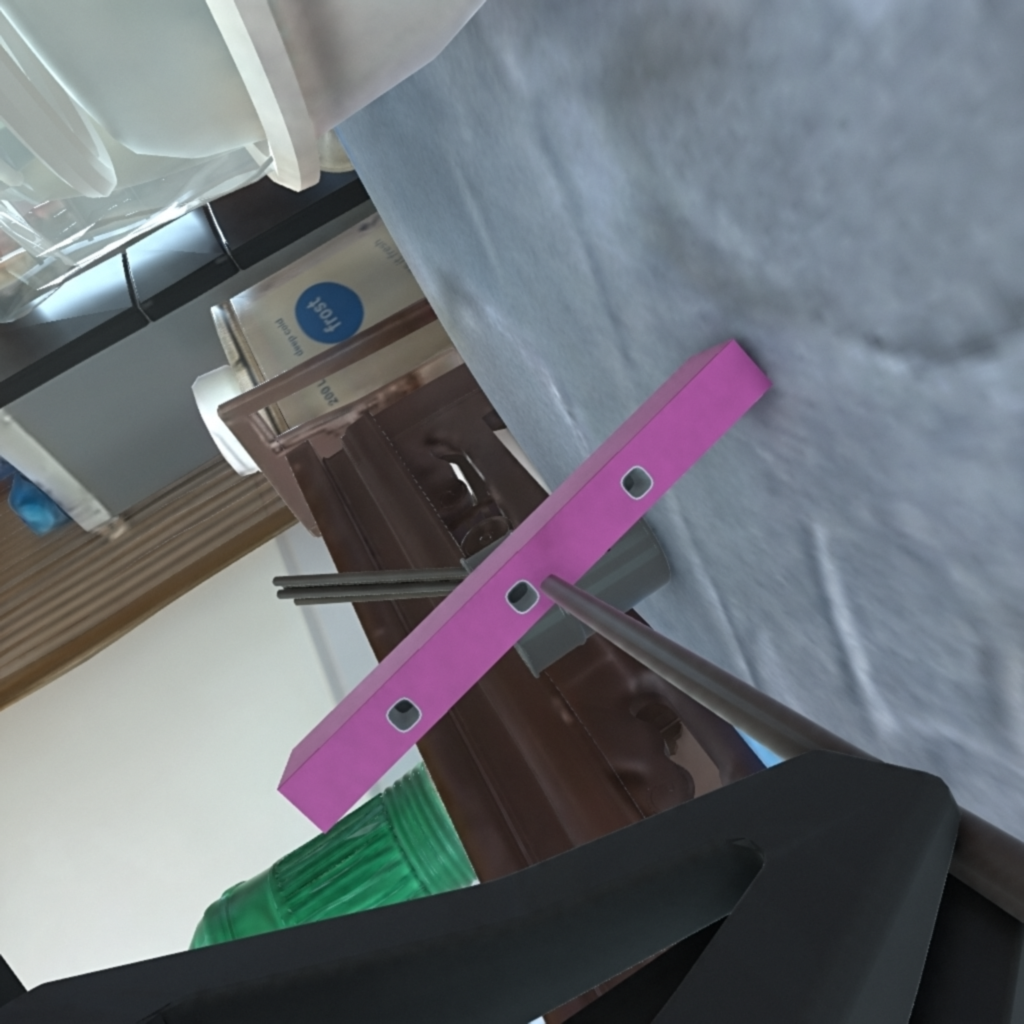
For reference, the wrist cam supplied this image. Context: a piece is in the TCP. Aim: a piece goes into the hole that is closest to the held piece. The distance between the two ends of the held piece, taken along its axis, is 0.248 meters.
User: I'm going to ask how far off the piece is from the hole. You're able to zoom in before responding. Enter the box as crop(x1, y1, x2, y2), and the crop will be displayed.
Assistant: crop(490, 510, 610, 630)
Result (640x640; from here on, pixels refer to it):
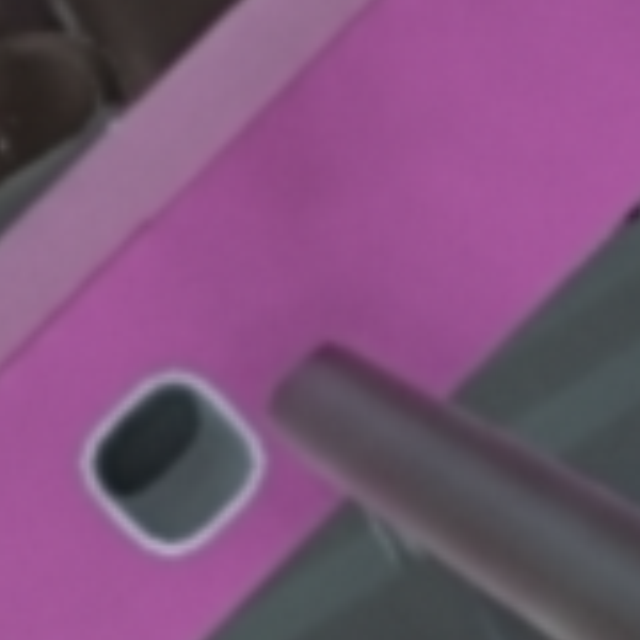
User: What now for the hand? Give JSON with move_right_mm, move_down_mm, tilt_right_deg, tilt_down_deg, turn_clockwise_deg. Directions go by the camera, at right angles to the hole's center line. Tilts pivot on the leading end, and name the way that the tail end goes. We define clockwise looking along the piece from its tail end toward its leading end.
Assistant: {"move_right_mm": -6.2, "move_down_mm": 4.1, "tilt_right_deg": -1, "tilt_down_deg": 0, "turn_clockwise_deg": 0}
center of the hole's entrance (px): (173, 463)
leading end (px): (325, 405)
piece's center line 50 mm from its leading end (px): (610, 584)
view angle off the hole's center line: 12°
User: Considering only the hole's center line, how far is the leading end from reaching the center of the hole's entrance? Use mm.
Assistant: Can't tell exactly from nearly end-on: about 0 to 14 mm. A look from the side would help.
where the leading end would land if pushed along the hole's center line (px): (290, 382)
